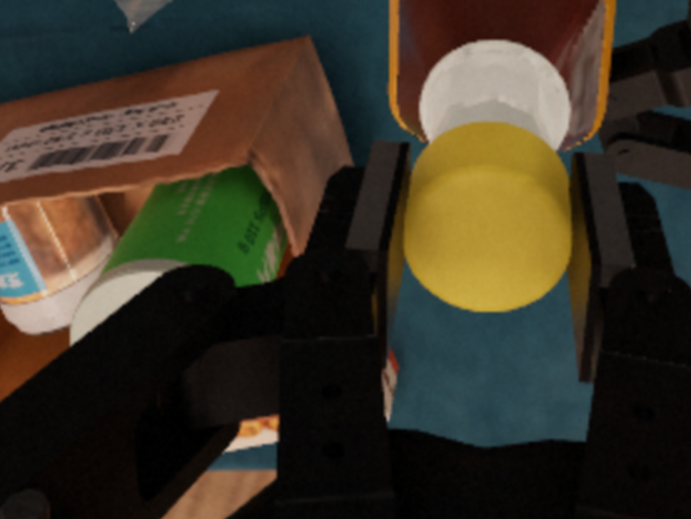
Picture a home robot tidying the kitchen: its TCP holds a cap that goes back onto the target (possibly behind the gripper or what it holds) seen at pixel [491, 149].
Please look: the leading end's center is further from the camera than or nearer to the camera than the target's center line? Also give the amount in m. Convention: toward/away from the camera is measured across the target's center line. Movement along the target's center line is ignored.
Further, 0.0020 m
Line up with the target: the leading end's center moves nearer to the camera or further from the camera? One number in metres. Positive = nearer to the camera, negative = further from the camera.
0.0020
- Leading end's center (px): [489, 192]
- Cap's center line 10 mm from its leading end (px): [487, 221]
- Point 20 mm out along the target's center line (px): [488, 202]
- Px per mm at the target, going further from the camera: 4.3
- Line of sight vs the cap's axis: 32°
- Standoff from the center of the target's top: 0.0132 m
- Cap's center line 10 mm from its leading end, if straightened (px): [487, 221]
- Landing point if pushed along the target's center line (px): [491, 158]
